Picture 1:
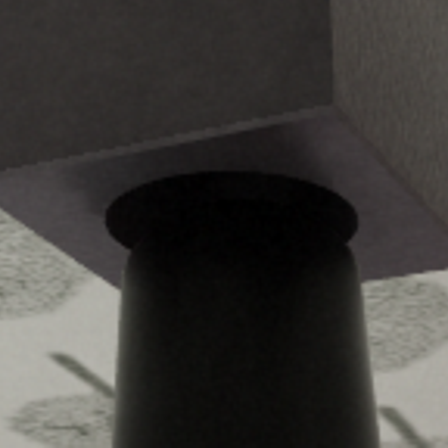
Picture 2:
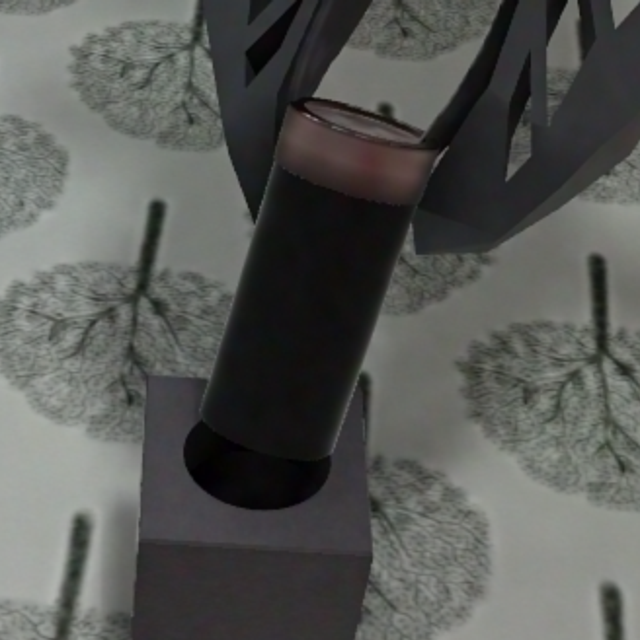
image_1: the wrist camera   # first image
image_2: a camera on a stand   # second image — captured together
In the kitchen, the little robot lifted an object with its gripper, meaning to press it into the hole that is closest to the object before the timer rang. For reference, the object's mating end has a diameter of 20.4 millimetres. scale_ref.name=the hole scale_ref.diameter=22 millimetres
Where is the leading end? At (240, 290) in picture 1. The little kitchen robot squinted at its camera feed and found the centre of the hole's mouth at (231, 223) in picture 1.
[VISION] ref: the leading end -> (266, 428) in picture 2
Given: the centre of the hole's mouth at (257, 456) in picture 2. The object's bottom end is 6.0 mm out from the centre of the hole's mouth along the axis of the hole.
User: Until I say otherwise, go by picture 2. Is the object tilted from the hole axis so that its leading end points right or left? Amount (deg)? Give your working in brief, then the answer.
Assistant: Leading end at (266, 428)
30 mm back along its center line: (329, 234)
If it were straight, that would be at (290, 267)
The difference has a component of 34.7 px right
At about 7.41 px/mm, that's 34.7 / 7.41 = 4.7 mm
Its tail end leans asin(4.7 / 30) = 9° that way, so its leading end points left
Answer: left, 9°
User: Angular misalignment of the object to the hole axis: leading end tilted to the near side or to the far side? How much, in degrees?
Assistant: near side, 24°
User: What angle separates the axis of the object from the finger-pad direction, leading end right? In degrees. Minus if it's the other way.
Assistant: 0
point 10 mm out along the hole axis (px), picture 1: (231, 337)
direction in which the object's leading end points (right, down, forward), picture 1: [0.01, -0.51, 0.86]
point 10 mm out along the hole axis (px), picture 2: (264, 407)
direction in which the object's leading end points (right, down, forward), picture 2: [-0.25, 0.87, 0.43]
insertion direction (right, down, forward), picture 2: [-0.04, 0.66, 0.75]
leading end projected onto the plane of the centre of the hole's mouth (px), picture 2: (262, 457)
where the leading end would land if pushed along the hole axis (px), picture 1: (240, 223)
